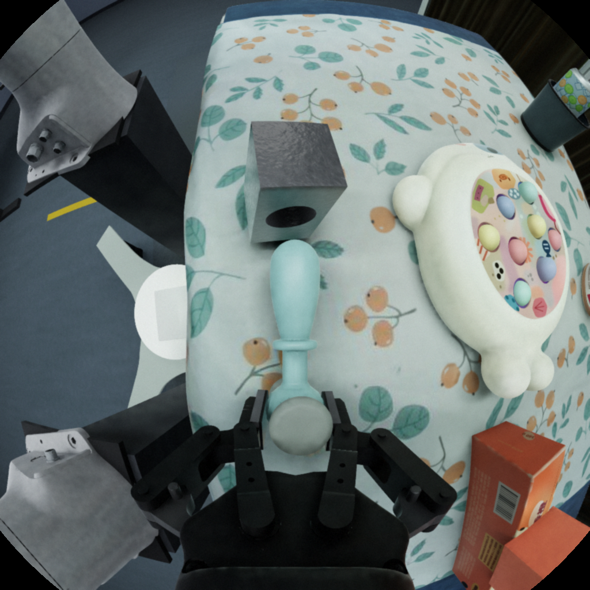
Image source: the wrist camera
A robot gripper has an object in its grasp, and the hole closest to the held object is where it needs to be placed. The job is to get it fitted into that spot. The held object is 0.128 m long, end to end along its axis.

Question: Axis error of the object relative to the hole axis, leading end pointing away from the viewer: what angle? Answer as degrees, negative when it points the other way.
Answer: 1
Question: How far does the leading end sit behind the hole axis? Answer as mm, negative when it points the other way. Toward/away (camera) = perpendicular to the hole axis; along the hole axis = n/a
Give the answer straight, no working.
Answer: 8.7
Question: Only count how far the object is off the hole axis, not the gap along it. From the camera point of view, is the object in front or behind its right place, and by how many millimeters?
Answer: Behind, 8.7 mm
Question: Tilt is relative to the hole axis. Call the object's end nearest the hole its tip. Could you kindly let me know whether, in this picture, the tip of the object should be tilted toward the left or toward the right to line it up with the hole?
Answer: The tip should be tilted toward the left.
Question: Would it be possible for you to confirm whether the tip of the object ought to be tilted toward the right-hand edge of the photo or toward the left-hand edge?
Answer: It ought to be tilted toward the left-hand edge.
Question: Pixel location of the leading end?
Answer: (295, 240)
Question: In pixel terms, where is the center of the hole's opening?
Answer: (291, 217)
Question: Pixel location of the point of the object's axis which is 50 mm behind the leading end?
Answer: (294, 317)
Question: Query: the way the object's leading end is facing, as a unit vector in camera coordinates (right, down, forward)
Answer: [0.01, -0.99, 0.13]
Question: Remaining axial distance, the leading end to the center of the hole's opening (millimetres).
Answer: 13.1 mm
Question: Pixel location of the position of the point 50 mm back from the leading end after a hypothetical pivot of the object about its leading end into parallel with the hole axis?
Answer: (308, 315)
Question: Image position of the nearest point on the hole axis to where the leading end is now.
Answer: (294, 236)
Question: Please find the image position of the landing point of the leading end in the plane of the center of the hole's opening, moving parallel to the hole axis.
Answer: (291, 222)
